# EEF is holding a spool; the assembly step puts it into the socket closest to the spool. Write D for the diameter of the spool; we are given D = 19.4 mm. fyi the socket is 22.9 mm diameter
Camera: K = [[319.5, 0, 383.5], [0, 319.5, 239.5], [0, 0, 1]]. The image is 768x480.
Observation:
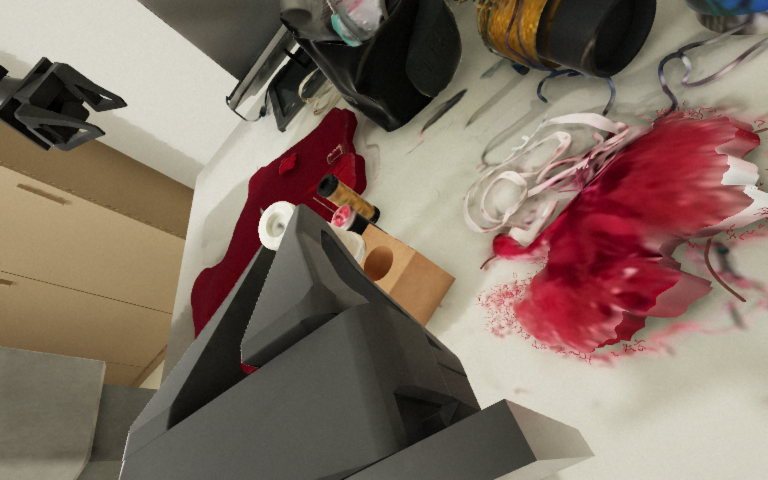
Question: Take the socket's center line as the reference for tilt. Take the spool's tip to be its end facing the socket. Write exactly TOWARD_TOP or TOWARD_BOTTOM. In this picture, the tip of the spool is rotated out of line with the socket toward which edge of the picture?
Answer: TOWARD_TOP
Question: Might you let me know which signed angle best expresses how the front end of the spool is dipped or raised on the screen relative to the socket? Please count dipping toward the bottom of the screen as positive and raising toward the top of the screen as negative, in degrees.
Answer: -6°
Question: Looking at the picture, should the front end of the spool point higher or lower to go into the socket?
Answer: lower
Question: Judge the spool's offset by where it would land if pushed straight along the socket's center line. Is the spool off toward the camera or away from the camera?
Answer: toward the camera
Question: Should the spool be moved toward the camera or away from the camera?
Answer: away from the camera
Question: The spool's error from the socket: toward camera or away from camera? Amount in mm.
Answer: Toward camera, 2.0 mm.
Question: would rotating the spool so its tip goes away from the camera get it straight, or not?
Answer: no
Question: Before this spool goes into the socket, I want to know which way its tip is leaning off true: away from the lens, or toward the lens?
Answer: Away from the lens
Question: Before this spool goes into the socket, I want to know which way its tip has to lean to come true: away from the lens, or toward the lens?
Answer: Toward the lens
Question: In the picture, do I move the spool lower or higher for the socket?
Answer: Move it higher in the picture.
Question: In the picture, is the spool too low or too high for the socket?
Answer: It's too low in the picture.
